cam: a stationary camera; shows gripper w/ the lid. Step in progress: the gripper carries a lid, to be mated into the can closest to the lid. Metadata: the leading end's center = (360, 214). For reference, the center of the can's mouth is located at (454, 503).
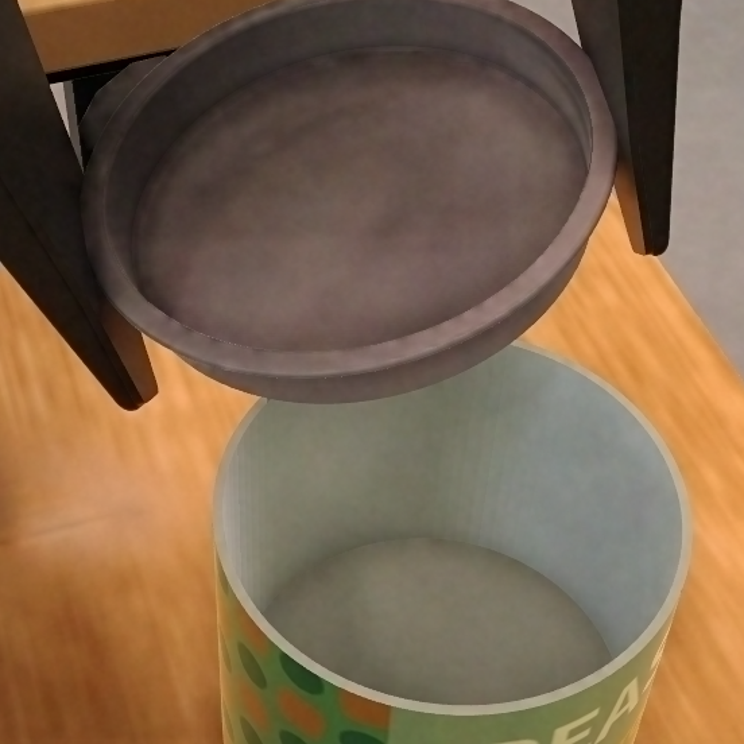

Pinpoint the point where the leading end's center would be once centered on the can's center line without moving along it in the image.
(472, 338)
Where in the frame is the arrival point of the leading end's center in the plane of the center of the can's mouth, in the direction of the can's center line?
(355, 381)
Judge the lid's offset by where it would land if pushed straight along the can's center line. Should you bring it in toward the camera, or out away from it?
In toward the camera
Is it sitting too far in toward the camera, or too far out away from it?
Too far out away from it
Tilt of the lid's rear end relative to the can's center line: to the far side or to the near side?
near side
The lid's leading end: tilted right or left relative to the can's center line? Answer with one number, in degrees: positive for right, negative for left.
+12
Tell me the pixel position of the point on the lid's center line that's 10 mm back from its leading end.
(345, 158)
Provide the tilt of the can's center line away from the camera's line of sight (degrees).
38
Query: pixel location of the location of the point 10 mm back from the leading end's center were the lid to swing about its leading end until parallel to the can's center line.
(363, 152)
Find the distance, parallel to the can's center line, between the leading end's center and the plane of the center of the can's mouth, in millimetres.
31.6 mm
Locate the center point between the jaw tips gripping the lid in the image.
(406, 325)
